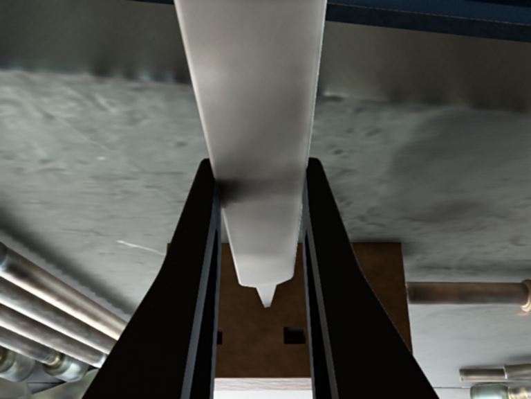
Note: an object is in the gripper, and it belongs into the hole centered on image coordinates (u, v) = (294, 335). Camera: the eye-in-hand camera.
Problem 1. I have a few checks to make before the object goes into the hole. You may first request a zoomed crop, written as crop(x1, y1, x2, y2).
crop(200, 250, 320, 370)
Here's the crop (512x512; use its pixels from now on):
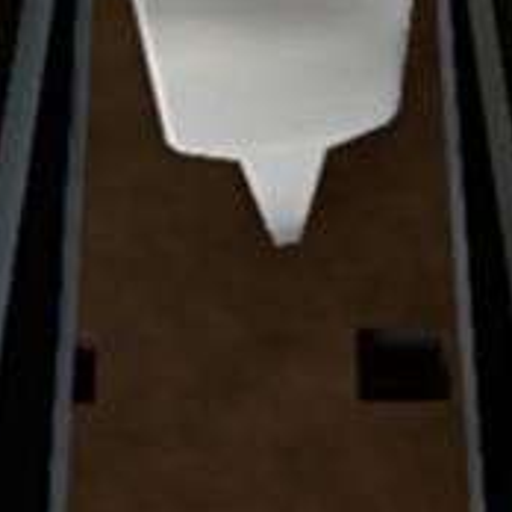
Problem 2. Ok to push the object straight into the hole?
No. Tilt the object's back end 5.1° toward the top of the picture, pivoting on its leading end. Twist it 7.3° clockwise, as seen from its back end. Shift the object 13 mm right and 12 mm toward the bottom of the picture. Then guide it straight in.
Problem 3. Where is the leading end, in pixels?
(286, 233)
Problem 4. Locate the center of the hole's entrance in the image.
(403, 364)
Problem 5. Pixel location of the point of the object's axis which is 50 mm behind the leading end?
(279, 130)
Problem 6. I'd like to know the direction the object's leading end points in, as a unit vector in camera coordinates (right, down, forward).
[0.01, 0.35, 0.94]
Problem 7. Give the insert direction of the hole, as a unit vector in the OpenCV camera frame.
[0.00, 0.43, 0.90]
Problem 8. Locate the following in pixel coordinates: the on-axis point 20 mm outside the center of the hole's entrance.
(411, 320)
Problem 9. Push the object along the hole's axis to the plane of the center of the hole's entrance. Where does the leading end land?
(285, 254)
